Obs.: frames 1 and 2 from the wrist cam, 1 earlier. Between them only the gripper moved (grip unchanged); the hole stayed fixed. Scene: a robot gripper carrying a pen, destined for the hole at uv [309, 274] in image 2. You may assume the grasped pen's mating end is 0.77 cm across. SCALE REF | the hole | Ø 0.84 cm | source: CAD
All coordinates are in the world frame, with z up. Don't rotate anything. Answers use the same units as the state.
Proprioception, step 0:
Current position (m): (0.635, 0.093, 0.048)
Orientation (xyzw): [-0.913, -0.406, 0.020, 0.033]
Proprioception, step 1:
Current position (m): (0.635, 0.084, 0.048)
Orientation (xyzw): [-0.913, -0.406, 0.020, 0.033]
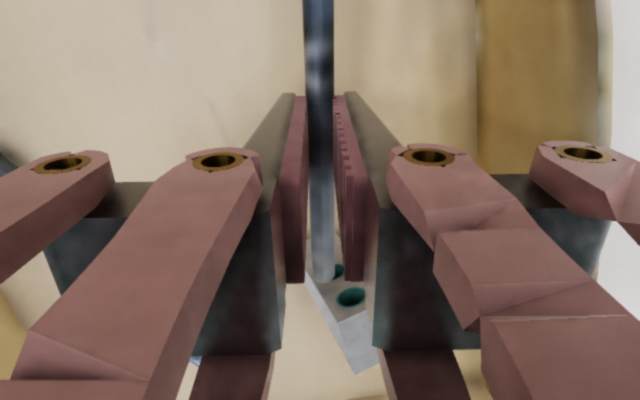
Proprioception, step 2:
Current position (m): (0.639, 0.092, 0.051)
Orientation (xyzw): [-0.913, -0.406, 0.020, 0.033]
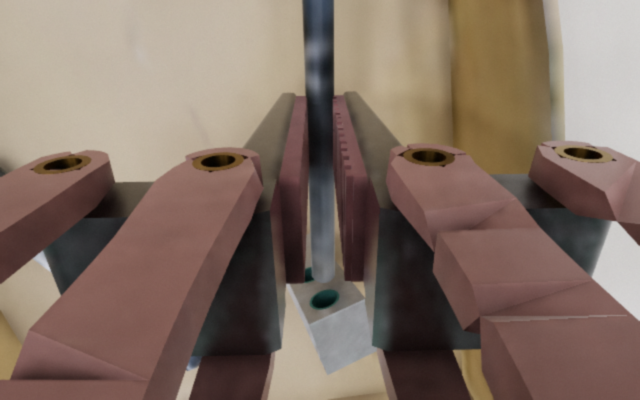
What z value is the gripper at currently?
0.051 m
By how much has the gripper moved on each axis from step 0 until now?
(0.004, -0.001, 0.003)
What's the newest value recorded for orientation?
[-0.913, -0.406, 0.020, 0.033]
